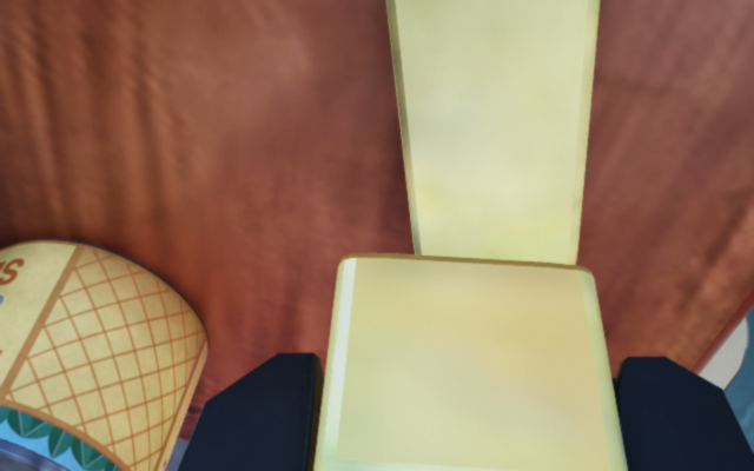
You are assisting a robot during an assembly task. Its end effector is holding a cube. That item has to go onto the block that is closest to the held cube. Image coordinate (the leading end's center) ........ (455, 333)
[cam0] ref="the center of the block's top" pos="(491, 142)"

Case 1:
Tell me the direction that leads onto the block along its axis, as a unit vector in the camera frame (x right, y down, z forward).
[0.17, -0.72, 0.67]
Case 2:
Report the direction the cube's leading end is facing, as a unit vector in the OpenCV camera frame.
[0.05, -0.70, 0.71]
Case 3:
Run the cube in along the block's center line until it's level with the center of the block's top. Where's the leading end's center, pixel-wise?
(481, 143)
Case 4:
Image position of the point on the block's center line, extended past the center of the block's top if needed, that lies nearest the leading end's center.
(468, 333)
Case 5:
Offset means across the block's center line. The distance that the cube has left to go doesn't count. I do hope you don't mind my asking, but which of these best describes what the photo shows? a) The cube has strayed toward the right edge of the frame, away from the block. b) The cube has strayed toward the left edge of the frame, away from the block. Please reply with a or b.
b
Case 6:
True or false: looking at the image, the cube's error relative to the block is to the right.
False
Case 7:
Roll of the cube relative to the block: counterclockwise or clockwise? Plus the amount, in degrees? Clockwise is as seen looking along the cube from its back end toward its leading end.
7° clockwise
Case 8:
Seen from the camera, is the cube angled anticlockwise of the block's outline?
No
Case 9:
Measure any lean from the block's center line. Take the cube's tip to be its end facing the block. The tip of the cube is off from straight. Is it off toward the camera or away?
away
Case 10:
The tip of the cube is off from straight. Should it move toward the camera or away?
toward
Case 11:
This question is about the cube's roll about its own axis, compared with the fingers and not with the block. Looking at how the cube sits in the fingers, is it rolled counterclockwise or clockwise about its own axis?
Clockwise
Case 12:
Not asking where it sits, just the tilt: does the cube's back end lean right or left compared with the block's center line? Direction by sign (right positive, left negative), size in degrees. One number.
+7
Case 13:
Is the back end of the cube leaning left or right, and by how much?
Right, 7°
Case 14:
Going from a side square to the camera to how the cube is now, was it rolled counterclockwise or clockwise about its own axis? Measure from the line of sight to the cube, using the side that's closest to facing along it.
Clockwise
